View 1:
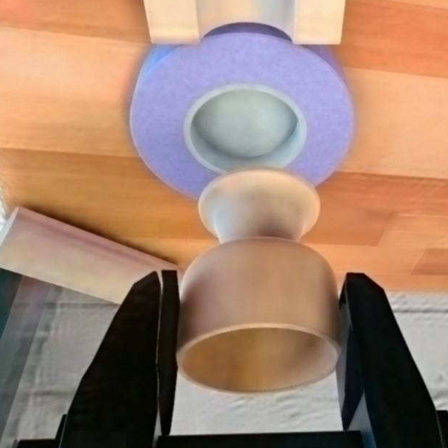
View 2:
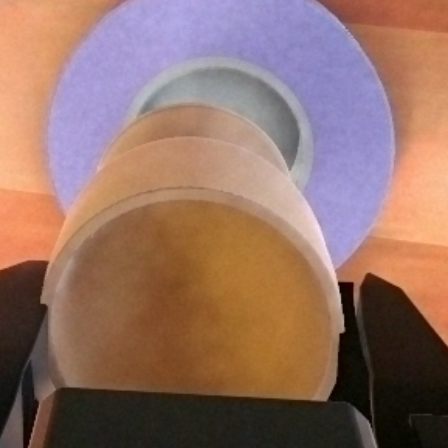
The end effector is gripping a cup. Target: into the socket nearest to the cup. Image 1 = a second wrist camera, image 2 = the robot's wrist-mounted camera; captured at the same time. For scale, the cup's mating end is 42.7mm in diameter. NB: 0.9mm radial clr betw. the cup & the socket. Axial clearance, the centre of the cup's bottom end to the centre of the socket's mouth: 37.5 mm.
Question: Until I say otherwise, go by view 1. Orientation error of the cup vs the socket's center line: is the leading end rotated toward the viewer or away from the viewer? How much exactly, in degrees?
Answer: Toward, 1 degree
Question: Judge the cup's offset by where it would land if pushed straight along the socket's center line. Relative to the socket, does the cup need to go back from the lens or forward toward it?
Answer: Forward toward the lens, 2.3 mm.
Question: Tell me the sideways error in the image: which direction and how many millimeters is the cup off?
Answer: Right, 4.6 mm
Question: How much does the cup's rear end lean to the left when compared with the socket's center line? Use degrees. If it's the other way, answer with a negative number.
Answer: 2
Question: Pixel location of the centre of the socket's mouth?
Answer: (246, 134)
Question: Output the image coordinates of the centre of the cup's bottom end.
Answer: (260, 207)
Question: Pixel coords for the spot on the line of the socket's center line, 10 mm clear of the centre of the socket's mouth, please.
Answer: (246, 151)
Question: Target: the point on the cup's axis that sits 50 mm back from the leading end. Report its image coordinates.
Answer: (260, 344)
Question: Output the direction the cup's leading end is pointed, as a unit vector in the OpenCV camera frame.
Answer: [-0.07, -0.71, 0.70]
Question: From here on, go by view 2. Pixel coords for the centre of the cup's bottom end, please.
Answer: (192, 197)
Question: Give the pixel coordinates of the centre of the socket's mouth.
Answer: (215, 149)
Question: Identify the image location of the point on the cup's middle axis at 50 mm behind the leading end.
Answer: (189, 315)
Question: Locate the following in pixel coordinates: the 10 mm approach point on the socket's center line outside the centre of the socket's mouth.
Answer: (215, 163)
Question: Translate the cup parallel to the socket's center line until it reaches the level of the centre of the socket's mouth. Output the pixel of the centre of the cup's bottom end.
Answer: (197, 141)
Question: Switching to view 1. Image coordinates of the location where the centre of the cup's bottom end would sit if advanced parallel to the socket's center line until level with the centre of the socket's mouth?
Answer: (257, 138)
